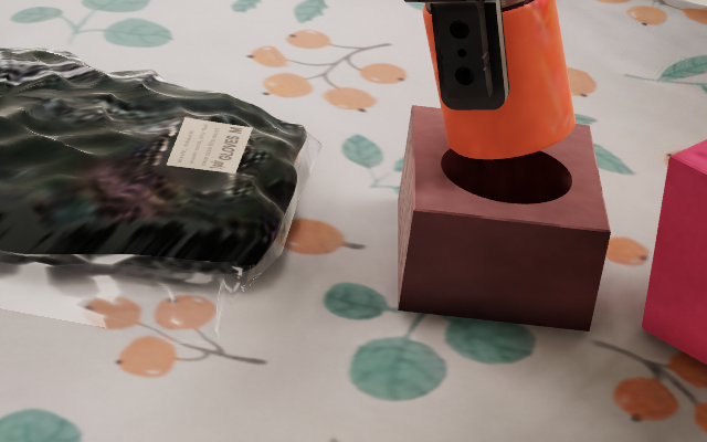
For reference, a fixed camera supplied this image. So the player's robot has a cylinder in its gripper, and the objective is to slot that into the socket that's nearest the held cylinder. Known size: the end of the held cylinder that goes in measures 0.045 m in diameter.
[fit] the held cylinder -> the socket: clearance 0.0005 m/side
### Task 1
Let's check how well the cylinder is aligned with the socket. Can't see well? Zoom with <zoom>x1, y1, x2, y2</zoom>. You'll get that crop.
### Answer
<zoom>380, 0, 650, 270</zoom>
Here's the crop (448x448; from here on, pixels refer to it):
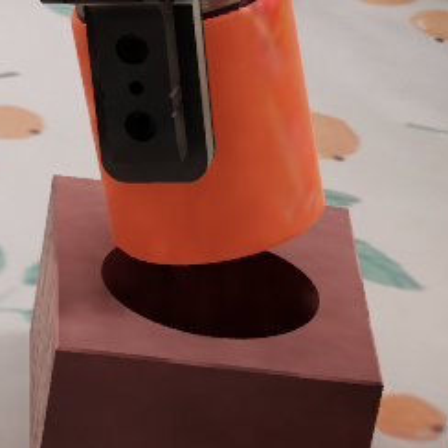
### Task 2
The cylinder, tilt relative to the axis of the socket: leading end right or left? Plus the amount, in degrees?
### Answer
Right, 19°
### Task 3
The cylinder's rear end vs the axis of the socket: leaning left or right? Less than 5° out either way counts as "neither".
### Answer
Left
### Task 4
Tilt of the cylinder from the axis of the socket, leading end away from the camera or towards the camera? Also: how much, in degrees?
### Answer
Towards, 3°
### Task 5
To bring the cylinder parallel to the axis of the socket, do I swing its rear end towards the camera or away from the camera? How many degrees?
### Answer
Towards, 3°
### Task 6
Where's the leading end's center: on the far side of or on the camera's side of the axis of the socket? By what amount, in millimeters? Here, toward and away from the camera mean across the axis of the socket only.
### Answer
Far side, 10.6 mm
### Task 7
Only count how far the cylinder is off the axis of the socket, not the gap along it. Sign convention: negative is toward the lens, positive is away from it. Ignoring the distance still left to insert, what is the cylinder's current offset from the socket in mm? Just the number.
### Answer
10.6
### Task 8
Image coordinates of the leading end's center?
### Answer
(219, 223)
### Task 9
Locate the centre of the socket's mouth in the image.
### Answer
(210, 284)
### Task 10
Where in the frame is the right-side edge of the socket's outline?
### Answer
(319, 303)
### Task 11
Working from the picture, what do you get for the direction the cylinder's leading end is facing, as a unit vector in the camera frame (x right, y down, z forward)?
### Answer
[0.20, 0.90, 0.40]
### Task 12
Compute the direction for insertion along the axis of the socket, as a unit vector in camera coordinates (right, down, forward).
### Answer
[-0.12, 0.86, 0.50]
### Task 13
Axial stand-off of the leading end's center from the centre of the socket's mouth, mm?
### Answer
9.1 mm
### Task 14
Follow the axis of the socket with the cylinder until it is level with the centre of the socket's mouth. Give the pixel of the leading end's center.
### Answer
(212, 261)
